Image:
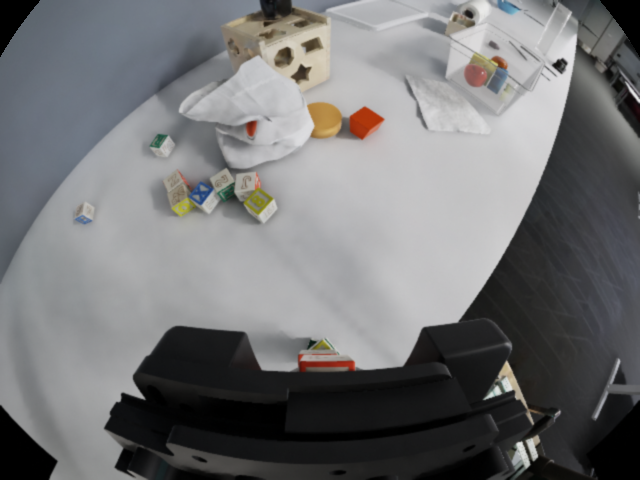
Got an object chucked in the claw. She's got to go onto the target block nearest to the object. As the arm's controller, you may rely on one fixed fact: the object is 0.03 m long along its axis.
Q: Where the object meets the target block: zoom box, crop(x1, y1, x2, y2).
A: crop(280, 320, 380, 420)
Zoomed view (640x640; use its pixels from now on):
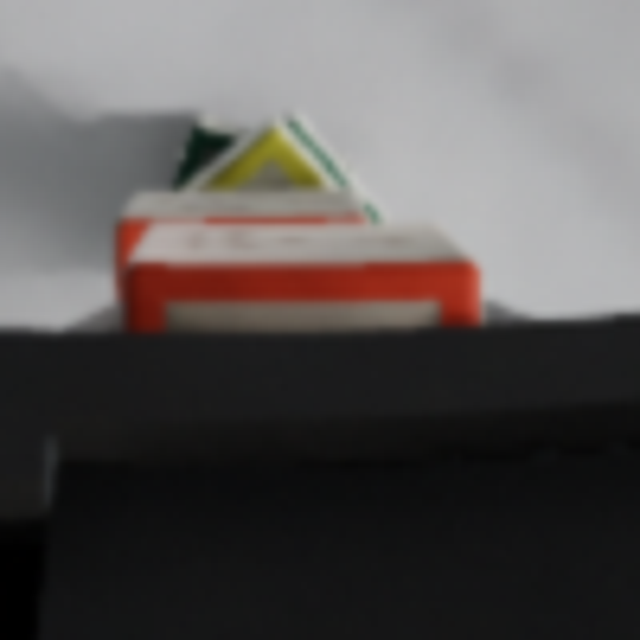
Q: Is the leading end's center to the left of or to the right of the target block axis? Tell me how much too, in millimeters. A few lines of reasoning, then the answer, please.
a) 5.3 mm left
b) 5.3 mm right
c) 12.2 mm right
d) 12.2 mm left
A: Leading end at (294, 362), target block at (246, 339)
Gap along the axis ≈ 26.3 mm
Pushed straight on, it lands at (291, 316)
Its miss has a component of 45.2 px to the right
Scale that way ≈ 8.58 px/mm
Offset = 45.2 / 8.58 = 5.3 mm
Answer: b
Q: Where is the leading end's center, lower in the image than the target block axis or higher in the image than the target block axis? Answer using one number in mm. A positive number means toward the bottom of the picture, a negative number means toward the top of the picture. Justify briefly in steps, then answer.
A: Leading end at (294, 362), target block at (246, 339)
Gap along the axis ≈ 26.3 mm
Pushed straight on, it lands at (291, 316)
Its miss has a component of 22.8 px toward the top of the picture
Scale that way ≈ 8.05 px/mm
Offset = 22.8 / 8.05 = 2.8 mm
Answer: -2.8
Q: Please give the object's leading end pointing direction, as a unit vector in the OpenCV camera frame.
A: [0.00, 0.32, 0.95]
